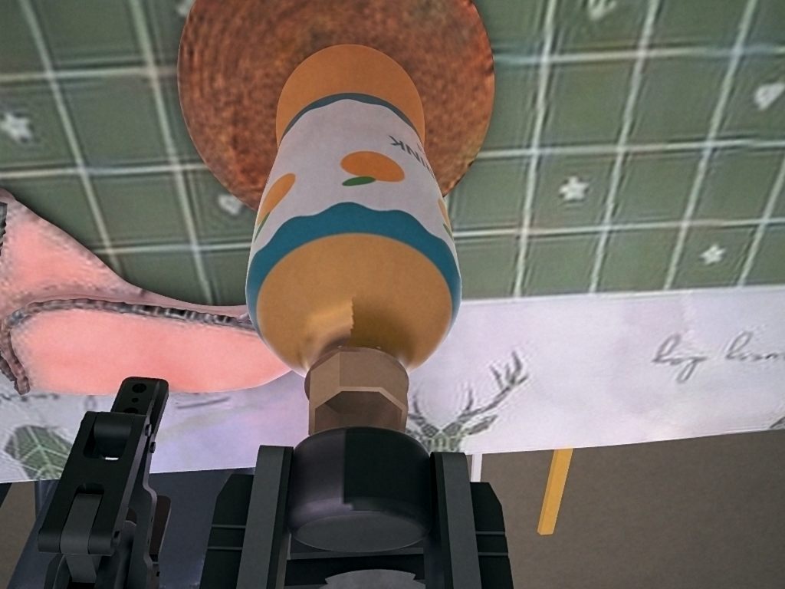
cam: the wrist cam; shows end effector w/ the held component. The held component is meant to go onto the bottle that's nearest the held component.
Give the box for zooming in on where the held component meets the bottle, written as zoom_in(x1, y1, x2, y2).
zoom_in(190, 280, 450, 540)
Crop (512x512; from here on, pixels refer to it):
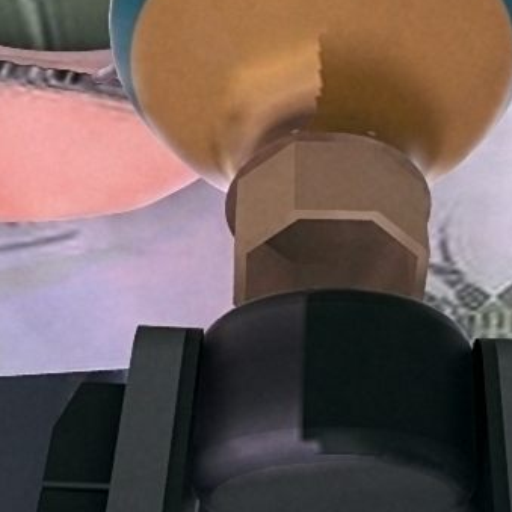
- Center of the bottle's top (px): (329, 280)
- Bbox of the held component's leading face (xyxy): [202, 279, 468, 389]
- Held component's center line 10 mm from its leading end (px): (334, 428)
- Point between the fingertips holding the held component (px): (335, 426)
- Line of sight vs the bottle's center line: 49°
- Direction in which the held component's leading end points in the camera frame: [-0.01, -0.80, 0.61]
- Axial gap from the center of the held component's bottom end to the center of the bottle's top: 11.0 mm
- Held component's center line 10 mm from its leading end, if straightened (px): (338, 415)
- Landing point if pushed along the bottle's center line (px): (334, 264)
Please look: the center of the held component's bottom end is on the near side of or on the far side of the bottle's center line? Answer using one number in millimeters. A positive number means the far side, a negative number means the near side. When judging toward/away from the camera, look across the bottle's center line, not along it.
-2.8
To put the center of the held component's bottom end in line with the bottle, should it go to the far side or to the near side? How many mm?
Far side, 2.8 mm
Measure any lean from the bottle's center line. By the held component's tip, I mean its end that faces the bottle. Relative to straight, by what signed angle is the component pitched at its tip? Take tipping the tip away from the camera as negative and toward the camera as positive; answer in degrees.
+15°
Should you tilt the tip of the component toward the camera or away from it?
away
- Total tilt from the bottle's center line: 16°
